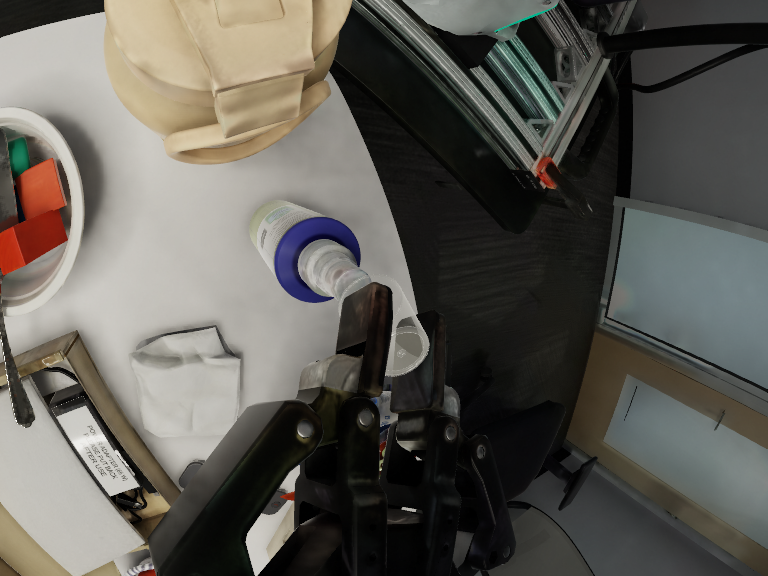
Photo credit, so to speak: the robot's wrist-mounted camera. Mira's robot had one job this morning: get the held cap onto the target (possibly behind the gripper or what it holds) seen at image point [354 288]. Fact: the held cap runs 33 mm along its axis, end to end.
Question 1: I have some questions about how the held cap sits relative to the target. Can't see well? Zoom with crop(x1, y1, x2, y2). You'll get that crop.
crop(280, 230, 420, 370)
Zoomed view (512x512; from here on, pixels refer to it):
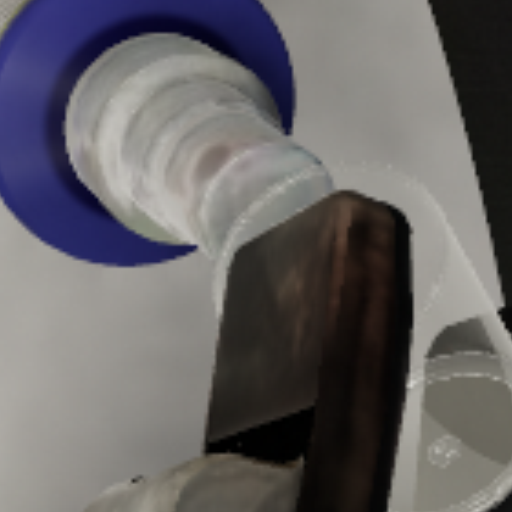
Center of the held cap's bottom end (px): (333, 270)

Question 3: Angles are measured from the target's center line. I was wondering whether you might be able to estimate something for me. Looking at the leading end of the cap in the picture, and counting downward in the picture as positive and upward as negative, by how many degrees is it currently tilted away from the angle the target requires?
-10°

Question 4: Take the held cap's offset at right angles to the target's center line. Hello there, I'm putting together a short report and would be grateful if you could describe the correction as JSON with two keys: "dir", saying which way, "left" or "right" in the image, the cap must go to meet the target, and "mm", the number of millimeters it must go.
{"dir": "left", "mm": 1.0}

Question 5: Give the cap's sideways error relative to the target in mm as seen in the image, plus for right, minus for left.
+1.0 mm
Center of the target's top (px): (271, 214)
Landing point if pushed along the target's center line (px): (280, 228)
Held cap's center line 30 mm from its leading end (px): (434, 433)
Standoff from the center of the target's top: 15.3 mm
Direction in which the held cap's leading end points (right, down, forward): [-0.34, -0.47, 0.81]

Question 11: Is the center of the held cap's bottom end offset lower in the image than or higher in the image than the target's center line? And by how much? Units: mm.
Lower, 1.9 mm

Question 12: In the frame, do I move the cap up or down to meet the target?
up

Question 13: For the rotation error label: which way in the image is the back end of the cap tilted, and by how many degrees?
Left, 6°

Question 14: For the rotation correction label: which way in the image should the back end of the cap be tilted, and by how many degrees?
Right, 6°
